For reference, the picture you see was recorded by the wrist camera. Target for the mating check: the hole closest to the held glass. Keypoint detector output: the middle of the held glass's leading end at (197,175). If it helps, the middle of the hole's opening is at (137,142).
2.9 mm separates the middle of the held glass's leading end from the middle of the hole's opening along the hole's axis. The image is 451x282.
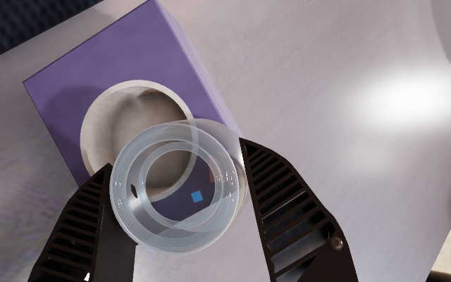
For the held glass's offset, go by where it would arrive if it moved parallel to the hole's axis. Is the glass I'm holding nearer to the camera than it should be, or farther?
It's nearer than it should be.
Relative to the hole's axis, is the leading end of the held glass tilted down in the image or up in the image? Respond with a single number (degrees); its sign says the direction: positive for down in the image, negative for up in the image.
0.5
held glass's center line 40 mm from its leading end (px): (174,189)
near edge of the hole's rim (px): (190,127)
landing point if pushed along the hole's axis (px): (199,174)
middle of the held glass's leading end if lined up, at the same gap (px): (135,142)
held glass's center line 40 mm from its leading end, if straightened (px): (172,190)
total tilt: 1.3 degrees
